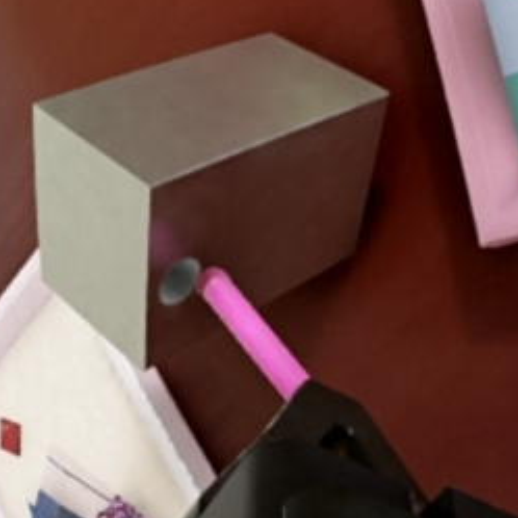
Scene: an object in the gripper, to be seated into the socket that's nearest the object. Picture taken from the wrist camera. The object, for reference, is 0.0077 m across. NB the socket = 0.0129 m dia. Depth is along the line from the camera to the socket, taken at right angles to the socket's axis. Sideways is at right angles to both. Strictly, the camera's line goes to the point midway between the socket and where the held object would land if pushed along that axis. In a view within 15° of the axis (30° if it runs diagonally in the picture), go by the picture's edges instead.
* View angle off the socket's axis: 55°
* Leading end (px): (207, 276)
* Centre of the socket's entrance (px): (180, 281)
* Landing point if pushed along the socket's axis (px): (189, 263)

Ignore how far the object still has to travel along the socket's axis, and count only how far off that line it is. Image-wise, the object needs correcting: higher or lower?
Lower
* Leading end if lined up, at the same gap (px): (197, 295)
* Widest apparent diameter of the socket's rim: 53 px
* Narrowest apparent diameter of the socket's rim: 30 px
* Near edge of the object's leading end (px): (200, 271)
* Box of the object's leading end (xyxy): [194, 264, 221, 288]
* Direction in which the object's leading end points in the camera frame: [-0.59, -0.67, 0.46]
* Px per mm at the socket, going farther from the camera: 2.3

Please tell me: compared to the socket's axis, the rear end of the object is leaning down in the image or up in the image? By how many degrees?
Down, 12°
